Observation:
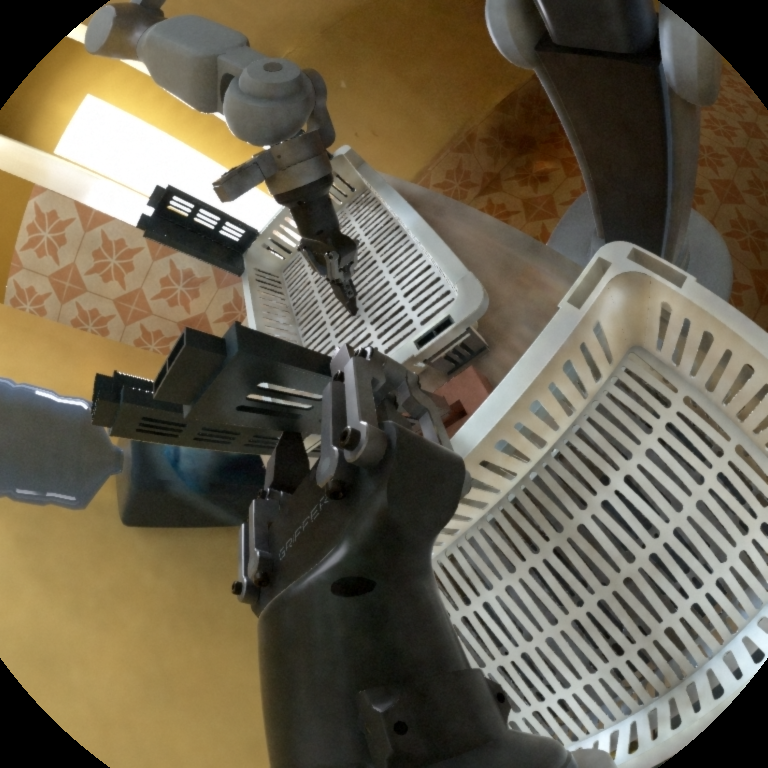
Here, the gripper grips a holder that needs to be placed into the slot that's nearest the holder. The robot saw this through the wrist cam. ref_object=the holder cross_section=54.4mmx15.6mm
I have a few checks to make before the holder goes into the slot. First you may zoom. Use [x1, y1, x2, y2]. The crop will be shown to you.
[250, 270, 510, 530]
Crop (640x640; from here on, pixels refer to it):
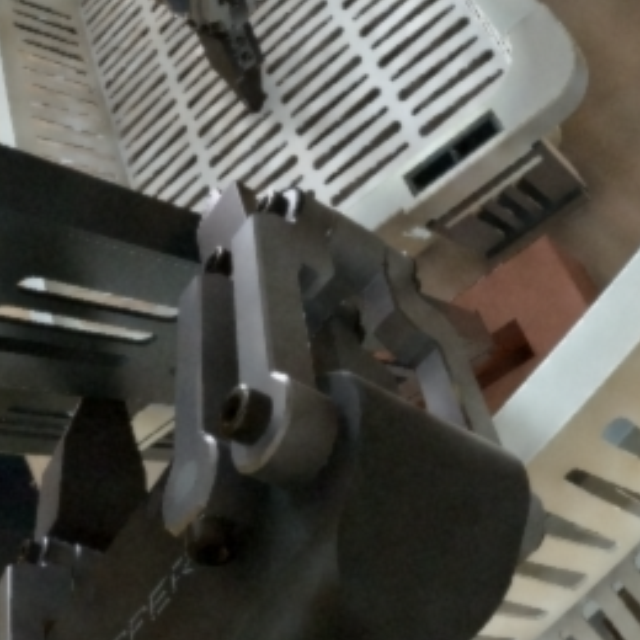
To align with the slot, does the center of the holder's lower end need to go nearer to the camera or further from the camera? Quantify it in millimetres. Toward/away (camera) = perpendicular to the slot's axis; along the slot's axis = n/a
6 mm nearer
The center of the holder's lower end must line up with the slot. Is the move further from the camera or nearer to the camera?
Nearer
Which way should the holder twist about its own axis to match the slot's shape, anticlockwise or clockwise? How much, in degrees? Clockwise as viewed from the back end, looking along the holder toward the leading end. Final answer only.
1.9° anticlockwise
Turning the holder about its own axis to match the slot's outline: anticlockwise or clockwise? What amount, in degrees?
1.9° anticlockwise
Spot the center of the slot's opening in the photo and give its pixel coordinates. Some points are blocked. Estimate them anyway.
(465, 376)
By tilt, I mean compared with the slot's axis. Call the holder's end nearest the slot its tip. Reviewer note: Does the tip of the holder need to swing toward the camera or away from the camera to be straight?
The tip needs to swing 1.6° toward the camera.
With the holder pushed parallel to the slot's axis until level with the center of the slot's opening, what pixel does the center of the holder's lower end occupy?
(451, 372)
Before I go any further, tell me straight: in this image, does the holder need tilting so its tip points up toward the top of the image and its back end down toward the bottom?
No
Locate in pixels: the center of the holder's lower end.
(446, 371)
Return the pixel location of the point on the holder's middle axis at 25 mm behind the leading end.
(415, 365)
